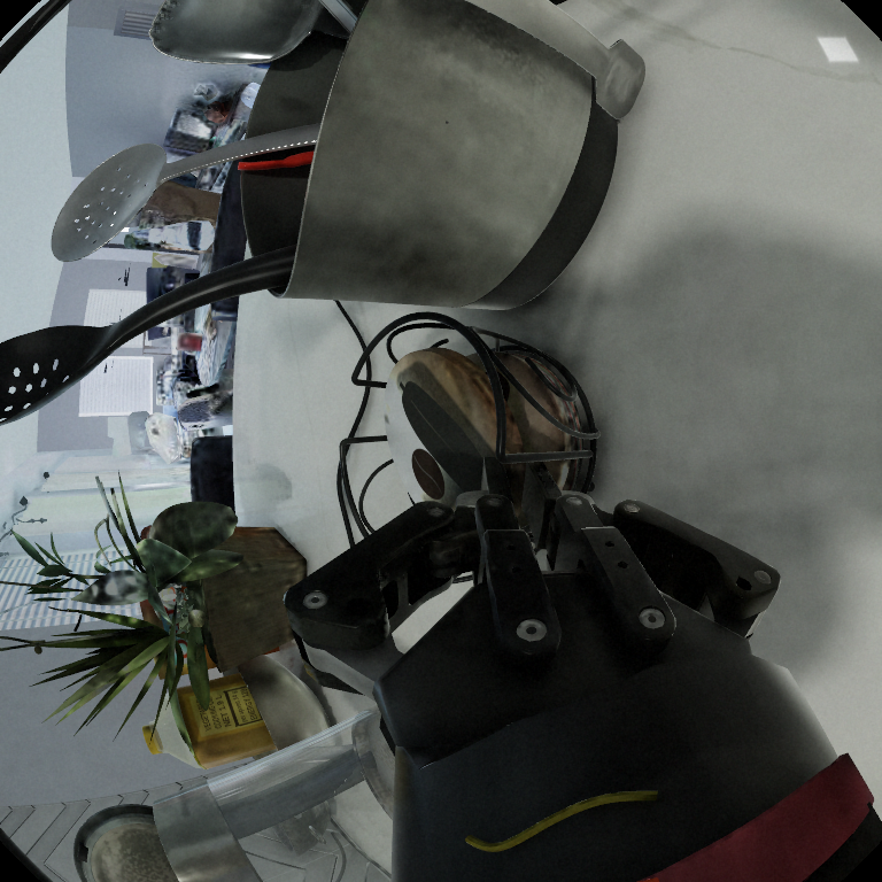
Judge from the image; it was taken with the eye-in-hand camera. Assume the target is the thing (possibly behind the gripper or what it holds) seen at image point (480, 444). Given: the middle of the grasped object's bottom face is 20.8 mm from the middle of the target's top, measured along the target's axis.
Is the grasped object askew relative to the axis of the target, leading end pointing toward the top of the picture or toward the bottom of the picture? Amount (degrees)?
15° up
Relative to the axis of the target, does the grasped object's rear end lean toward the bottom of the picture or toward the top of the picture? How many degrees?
15° down
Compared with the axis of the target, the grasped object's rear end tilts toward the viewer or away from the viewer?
away
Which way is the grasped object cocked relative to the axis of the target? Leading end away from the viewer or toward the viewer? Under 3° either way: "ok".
toward
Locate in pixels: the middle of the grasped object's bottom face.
[452, 446]
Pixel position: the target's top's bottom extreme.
[486, 536]
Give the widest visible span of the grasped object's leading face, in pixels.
199
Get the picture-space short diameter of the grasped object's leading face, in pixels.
115
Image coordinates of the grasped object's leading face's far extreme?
[403, 445]
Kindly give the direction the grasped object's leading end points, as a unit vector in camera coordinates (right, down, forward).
[0.78, -0.31, 0.54]
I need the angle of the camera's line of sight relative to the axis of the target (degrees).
41
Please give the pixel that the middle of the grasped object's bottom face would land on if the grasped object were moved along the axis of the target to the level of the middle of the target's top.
[479, 444]
